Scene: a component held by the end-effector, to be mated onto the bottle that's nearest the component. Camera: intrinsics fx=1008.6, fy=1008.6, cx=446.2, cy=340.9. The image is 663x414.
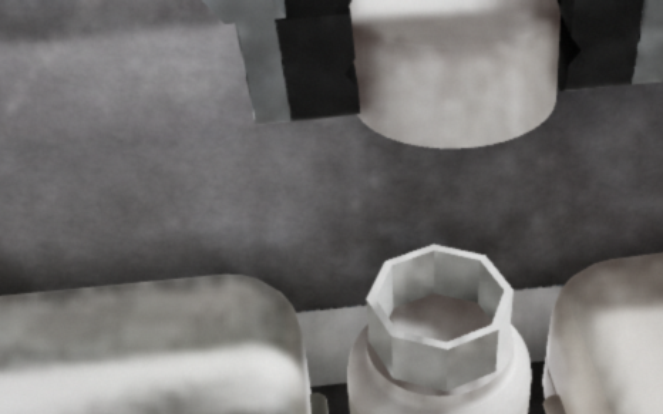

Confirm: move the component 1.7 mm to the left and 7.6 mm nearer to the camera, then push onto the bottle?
Not yet. Swing the component's top 2° to the right and 8° nearer to the camera, pivoting on its bottom. Then make that move, and slide it straight on.

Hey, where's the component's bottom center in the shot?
(454, 98)

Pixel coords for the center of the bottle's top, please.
(440, 294)

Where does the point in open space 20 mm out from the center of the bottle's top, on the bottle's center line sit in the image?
(441, 201)

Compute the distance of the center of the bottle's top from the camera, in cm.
16.7 cm

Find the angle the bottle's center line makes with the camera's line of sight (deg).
45°

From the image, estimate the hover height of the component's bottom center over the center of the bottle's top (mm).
33.0 mm

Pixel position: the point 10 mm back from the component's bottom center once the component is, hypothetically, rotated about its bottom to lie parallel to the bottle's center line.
(456, 37)

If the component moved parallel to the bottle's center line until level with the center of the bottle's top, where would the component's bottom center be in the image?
(451, 262)
